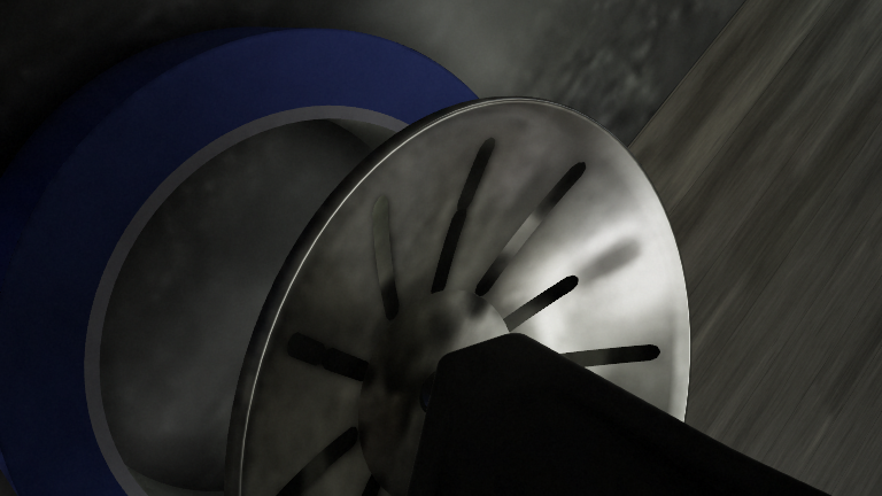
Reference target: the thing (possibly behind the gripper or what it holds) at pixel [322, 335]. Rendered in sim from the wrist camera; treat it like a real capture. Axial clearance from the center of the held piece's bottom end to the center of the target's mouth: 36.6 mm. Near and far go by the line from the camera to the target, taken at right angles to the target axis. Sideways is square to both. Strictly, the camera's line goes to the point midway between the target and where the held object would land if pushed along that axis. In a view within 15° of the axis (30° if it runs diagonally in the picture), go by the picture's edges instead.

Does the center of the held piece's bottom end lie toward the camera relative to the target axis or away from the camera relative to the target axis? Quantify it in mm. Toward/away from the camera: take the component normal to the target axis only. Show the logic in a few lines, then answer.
Leading end at [433, 391], target at [322, 335]
Gap along the axis ≈ 36.6 mm
Pushed straight in, it lands at [307, 323]
Its miss has a component of 19.0 px toward the camera
Scale that way ≈ 4.72 px/mm
Offset = 19.0 / 4.72 = 4.0 mm
So: toward, 4.0 mm
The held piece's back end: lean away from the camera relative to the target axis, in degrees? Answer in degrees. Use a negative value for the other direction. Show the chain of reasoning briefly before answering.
Leading end at [433, 391]
10 mm back along its center line: [483, 408]
If it were straight, that would be at [478, 415]
The difference has a component of 1.8 px away from the camera
At about 5.21 px/mm, that's 1.8 / 5.21 = 0.3 mm
Its back end leans asin(0.3 / 10) = 2° that way, so its leading end points toward the camera
So: 2
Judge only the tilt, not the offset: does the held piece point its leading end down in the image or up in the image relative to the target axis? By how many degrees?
down, 7°
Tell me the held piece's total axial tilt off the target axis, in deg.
7°
